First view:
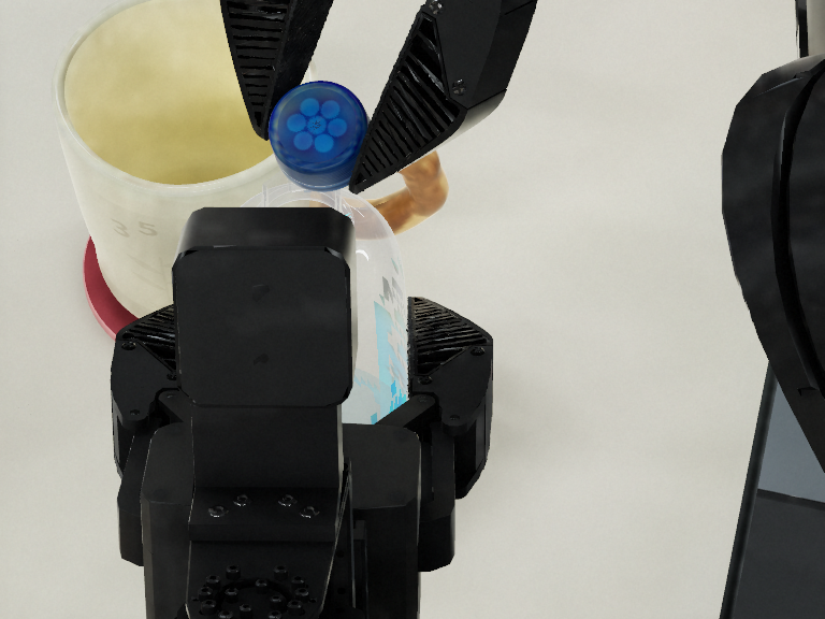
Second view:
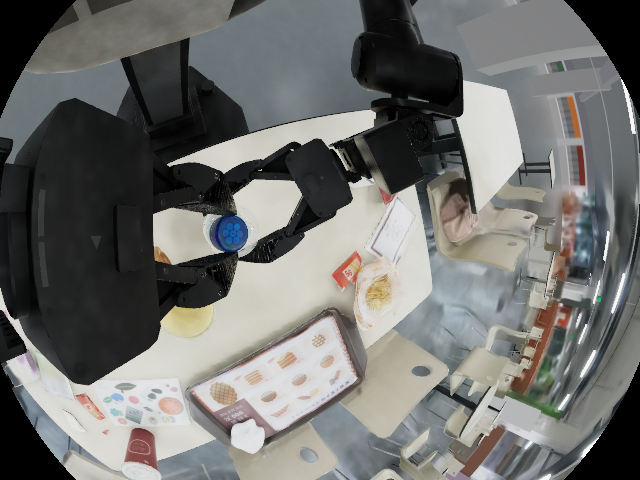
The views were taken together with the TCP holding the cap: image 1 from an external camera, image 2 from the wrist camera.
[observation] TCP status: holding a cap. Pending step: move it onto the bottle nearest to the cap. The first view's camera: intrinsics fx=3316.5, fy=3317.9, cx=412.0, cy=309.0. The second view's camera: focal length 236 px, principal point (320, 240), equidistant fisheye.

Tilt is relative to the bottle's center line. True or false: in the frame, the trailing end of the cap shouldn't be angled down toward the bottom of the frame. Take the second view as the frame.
False
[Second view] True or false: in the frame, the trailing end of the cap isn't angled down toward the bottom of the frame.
True
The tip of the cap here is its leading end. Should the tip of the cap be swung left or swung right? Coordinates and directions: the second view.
It should be swung right.
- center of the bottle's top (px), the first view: (300, 197)
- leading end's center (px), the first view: (325, 144)
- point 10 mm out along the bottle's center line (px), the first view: (299, 178)
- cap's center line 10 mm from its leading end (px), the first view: (320, 133)
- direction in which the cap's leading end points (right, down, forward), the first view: [0.13, 0.31, 0.94]
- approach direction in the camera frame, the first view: [0.02, 0.55, 0.83]
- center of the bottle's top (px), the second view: (237, 233)
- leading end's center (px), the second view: (225, 233)
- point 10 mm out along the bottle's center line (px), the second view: (239, 233)
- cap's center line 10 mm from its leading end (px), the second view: (229, 233)
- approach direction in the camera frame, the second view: [-0.48, -0.08, 0.87]
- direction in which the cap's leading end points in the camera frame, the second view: [-0.71, -0.01, 0.71]
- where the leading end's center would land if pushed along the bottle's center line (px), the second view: (224, 232)
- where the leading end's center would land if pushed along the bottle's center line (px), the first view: (327, 170)
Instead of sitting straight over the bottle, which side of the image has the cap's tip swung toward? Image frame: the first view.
Right
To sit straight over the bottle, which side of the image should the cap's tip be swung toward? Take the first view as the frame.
Left
